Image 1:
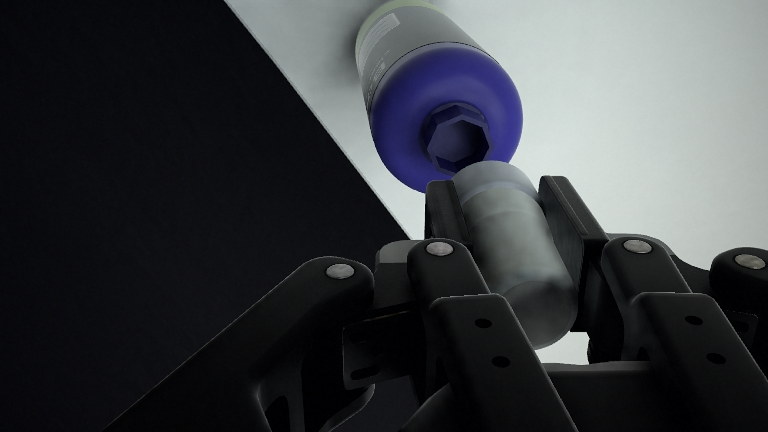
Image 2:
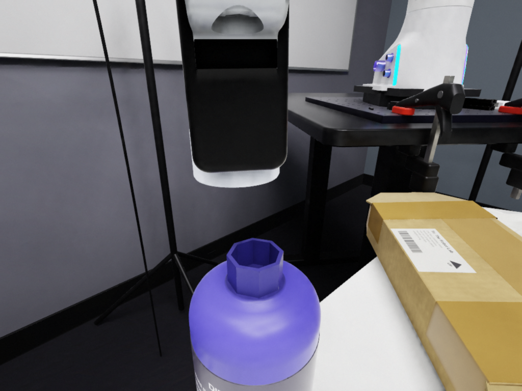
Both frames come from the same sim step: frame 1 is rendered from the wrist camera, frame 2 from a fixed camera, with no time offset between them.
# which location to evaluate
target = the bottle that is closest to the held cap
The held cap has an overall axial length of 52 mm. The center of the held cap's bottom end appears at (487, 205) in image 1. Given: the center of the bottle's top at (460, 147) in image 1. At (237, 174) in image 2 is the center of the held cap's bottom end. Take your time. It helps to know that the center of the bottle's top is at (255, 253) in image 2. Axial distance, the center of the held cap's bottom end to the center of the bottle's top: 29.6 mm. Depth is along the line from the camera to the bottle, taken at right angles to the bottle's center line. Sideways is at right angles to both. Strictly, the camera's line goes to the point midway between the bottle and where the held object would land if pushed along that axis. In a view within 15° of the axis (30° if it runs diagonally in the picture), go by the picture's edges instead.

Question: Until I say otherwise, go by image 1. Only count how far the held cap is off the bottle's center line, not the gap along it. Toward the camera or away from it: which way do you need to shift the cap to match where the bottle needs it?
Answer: Toward
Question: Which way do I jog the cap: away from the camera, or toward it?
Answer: toward
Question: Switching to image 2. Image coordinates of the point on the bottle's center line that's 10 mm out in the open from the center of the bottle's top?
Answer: (255, 227)
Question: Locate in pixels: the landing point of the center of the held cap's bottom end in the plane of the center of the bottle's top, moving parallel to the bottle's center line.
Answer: (239, 257)
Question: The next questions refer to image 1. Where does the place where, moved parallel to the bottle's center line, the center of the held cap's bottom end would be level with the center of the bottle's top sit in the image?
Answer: (466, 165)
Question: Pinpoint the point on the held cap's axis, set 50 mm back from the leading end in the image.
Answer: (530, 310)
